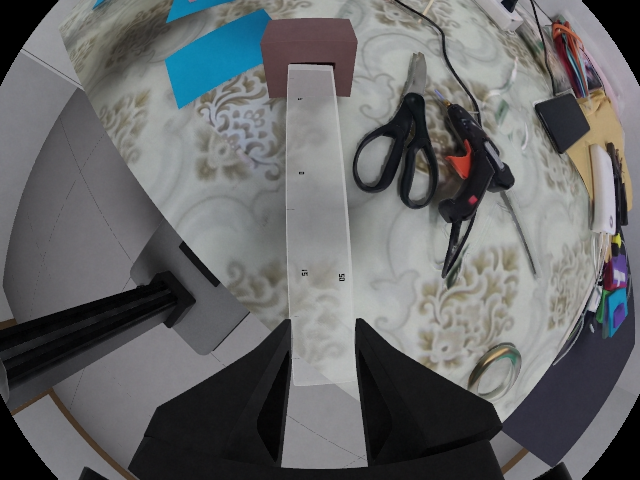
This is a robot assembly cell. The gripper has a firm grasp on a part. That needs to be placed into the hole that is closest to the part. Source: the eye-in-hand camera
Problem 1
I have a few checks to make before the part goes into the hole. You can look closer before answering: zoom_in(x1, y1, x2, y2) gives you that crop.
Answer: zoom_in(230, 40, 390, 200)
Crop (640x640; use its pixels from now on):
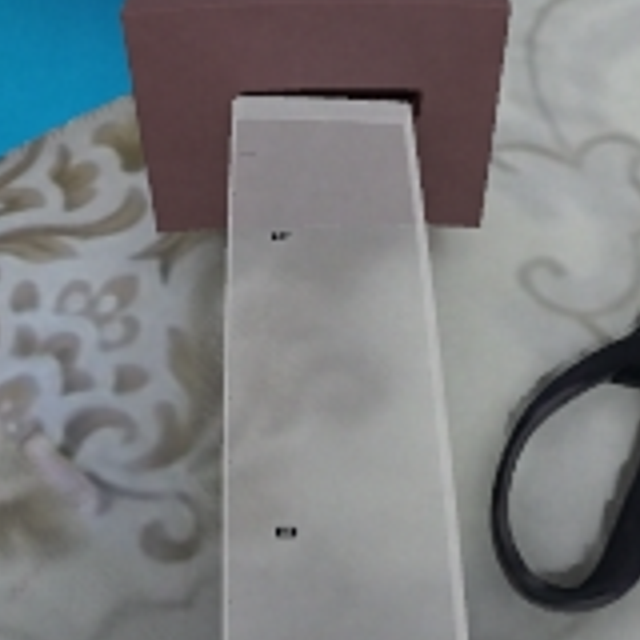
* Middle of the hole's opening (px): [331, 103]
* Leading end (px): [321, 108]
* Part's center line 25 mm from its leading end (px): [325, 202]
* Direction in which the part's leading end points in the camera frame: [-0.05, -0.98, 0.18]
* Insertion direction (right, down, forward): [-0.03, -0.95, 0.33]
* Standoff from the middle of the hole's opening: 1.7 mm
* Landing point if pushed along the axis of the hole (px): [321, 103]
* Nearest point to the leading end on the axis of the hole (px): [331, 107]
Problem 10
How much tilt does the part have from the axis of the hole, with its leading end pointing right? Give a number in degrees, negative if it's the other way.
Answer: -1
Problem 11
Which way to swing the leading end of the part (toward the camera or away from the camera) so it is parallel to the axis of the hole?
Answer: Away
